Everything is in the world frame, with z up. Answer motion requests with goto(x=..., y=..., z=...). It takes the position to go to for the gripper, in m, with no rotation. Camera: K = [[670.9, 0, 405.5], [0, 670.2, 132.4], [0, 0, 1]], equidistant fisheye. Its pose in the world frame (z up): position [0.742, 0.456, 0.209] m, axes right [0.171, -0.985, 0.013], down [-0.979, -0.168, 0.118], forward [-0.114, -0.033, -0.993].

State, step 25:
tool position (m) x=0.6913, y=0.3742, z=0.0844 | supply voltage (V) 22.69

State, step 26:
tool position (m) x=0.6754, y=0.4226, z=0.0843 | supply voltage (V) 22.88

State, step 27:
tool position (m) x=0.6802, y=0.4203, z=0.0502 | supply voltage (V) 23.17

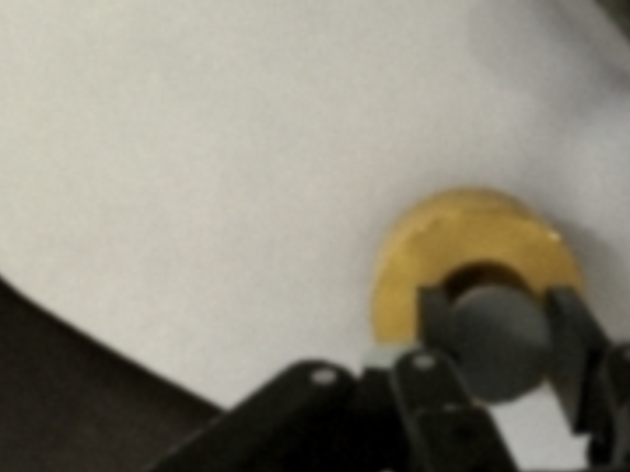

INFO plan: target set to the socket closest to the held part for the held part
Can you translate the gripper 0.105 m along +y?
goto(x=0.6802, y=0.5253, z=0.0502)
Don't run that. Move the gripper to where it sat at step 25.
goto(x=0.6913, y=0.3742, z=0.0844)
